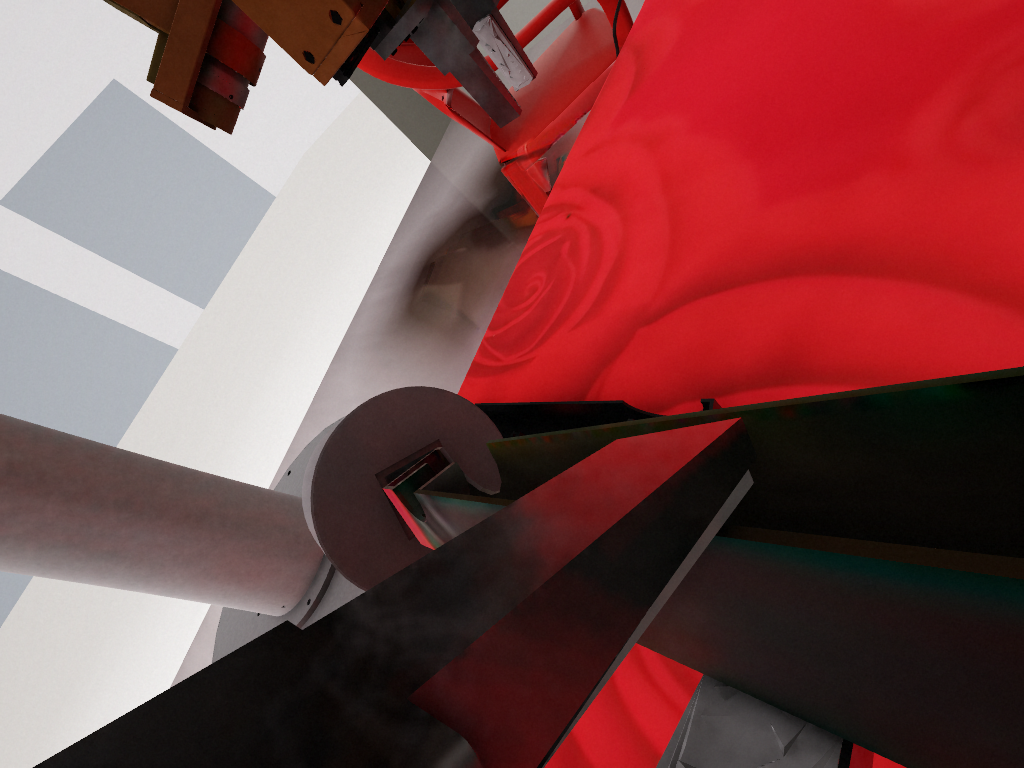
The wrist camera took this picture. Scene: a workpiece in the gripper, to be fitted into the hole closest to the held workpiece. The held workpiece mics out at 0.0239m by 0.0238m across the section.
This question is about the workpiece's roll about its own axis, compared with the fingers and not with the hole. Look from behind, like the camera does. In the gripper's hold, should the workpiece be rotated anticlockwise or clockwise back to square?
It should be rotated clockwise by 10 degrees.
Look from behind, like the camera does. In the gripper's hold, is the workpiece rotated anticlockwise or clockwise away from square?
It's rotated anticlockwise by 10 degrees.
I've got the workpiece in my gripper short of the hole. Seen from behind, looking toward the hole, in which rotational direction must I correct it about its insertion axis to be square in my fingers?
Clockwise
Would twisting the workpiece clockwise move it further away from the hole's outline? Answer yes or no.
No
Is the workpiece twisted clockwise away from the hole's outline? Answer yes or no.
No
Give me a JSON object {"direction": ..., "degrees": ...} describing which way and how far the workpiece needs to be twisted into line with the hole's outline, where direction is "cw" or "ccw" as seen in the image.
{"direction": "cw", "degrees": 7}
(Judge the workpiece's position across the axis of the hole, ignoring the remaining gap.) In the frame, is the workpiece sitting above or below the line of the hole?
Below
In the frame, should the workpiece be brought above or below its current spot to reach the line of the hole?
Above
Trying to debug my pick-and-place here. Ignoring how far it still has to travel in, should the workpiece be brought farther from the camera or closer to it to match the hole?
Farther
